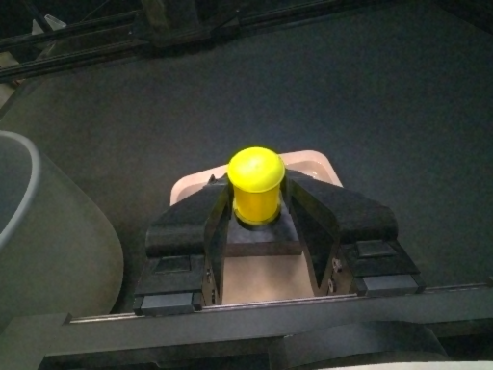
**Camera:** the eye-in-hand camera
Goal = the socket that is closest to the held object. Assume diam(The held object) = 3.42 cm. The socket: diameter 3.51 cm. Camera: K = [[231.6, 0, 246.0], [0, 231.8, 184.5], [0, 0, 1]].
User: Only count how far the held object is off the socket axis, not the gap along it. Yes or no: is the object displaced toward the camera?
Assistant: No
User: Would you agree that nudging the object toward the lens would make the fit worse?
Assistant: No
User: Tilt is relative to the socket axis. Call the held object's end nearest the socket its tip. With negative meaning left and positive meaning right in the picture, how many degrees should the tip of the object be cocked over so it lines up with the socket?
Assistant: 4°
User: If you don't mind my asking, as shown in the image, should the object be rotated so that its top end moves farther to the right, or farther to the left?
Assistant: Its top end should move 4° farther to the left.
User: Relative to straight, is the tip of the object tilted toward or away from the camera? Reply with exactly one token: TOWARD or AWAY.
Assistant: AWAY
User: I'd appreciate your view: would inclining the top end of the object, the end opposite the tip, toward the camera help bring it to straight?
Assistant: No
